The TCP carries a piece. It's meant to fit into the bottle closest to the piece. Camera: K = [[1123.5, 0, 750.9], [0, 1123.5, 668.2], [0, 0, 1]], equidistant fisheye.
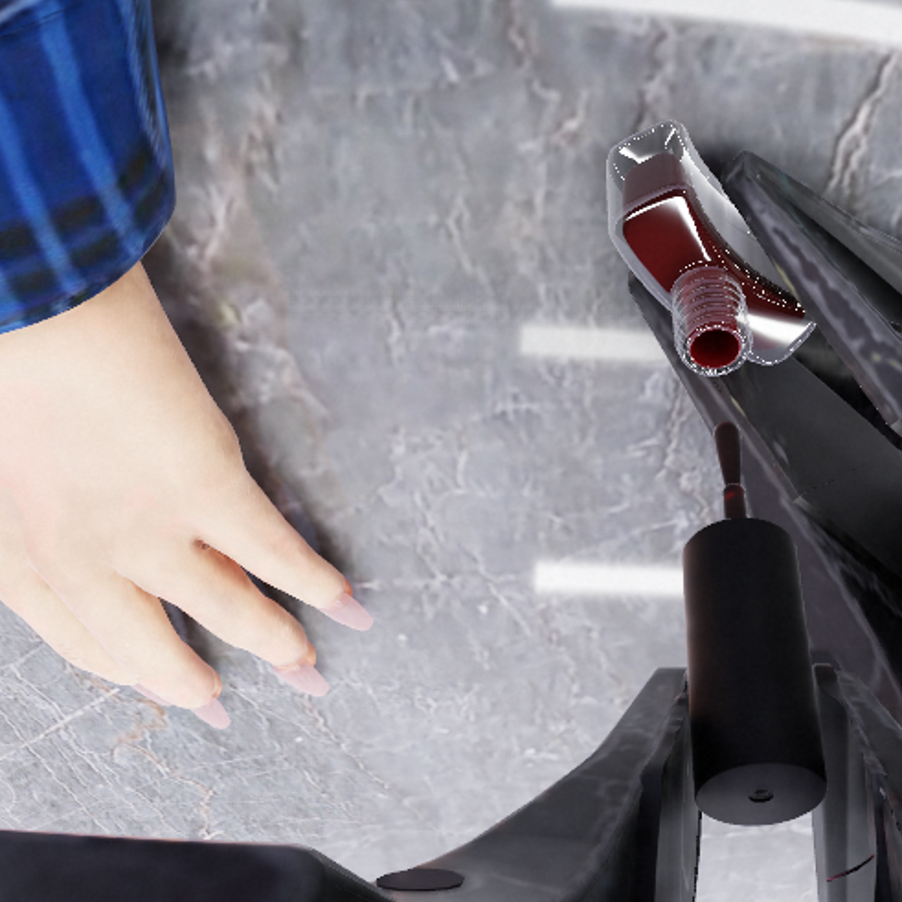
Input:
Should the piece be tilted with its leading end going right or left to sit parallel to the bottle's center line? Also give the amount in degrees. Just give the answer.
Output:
left, 1°
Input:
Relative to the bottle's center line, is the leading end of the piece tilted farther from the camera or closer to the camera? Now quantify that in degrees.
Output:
farther, 1°
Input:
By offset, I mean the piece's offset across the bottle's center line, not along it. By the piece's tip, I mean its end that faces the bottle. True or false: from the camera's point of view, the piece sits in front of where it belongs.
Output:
False
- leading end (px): [726, 428]
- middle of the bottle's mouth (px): [714, 349]
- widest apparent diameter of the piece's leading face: 26 px
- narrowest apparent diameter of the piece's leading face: 19 px
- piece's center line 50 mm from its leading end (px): [752, 716]
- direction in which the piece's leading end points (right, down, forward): [-0.08, -0.81, 0.58]
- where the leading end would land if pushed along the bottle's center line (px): [719, 365]
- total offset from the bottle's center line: 3.5 mm
